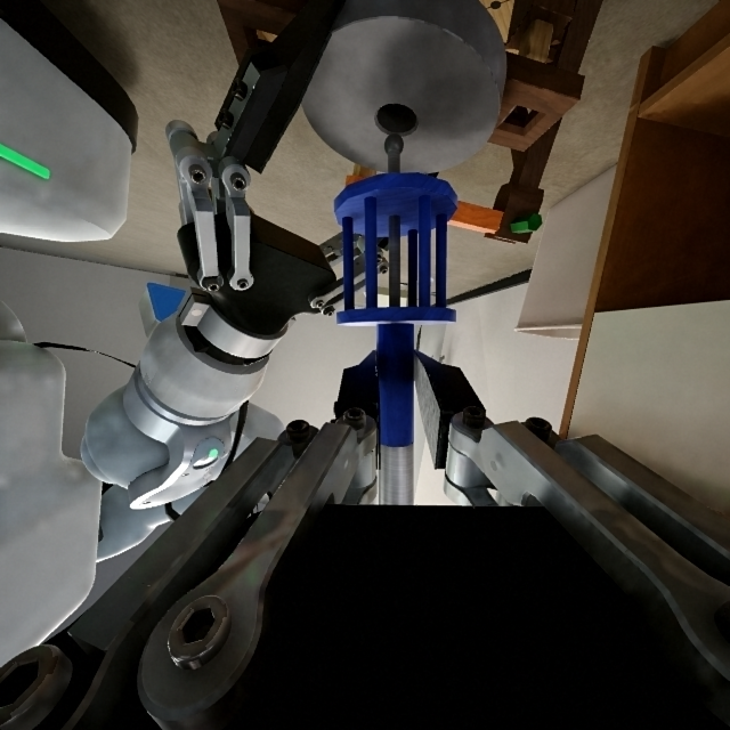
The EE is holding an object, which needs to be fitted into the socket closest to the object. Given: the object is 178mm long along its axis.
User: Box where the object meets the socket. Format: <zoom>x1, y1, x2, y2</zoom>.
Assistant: <zoom>330, 40, 490, 200</zoom>
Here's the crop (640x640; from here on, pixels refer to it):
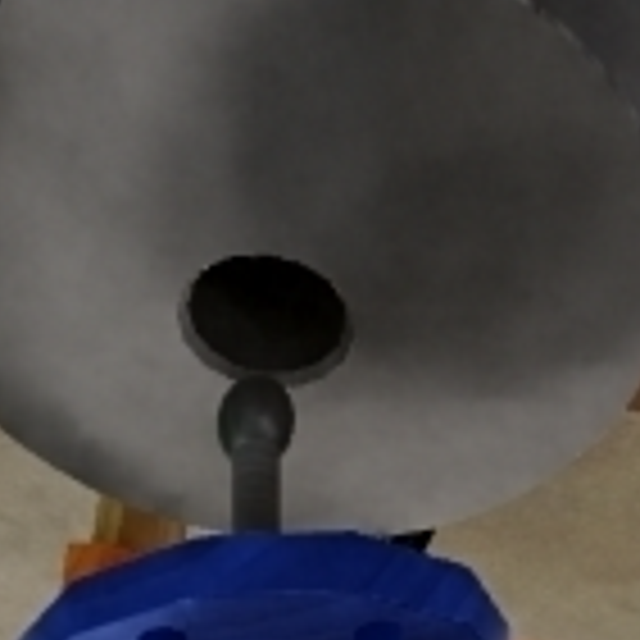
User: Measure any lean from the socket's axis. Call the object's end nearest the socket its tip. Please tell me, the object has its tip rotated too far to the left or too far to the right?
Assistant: Too far to the left.
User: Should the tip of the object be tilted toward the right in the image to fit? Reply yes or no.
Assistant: yes
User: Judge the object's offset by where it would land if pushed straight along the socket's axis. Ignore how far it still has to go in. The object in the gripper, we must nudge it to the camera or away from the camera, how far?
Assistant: Away from the camera, 4 mm.
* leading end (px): (255, 380)
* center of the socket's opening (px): (265, 326)
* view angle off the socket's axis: 55 deg
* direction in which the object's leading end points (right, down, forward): [-0.02, -1.00, -0.10]
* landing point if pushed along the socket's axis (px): (268, 295)
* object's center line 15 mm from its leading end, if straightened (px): (231, 535)
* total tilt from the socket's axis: 10 deg
